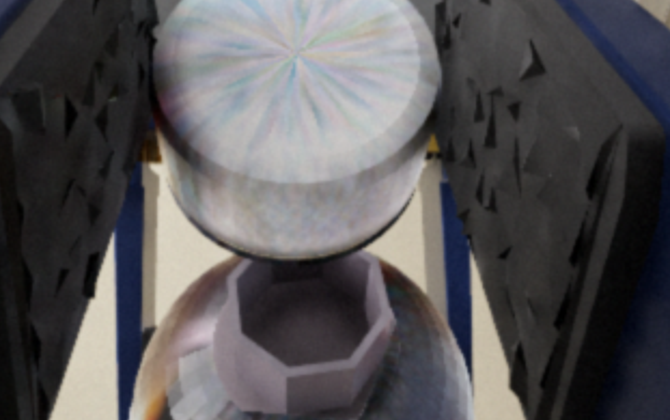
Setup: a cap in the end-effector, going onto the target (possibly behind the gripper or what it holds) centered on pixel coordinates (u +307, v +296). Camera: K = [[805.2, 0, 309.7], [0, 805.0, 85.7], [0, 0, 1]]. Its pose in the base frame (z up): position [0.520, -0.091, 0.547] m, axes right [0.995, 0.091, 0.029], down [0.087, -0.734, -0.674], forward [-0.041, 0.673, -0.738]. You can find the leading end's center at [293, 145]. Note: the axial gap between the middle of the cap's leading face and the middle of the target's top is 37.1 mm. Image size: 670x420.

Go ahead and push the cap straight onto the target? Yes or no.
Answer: No. Swing the cap's rear end 6.2 degrees away from the camera, pivoting on its leading end. Move the cap 2.8 mm right. Then slide it straight on.
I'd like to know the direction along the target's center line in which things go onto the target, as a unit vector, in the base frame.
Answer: [0.00, 0.00, -1.00]
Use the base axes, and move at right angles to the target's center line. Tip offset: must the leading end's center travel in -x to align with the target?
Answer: No
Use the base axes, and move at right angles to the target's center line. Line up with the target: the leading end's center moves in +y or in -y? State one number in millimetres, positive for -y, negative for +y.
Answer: 0.6
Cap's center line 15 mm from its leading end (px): [294, 72]
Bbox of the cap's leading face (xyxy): [164, 45, 421, 265]
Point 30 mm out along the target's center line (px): [313, 184]
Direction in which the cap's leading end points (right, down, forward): [-0.03, 0.59, 0.81]
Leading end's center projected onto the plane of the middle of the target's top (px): [290, 290]
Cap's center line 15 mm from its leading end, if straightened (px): [294, 61]
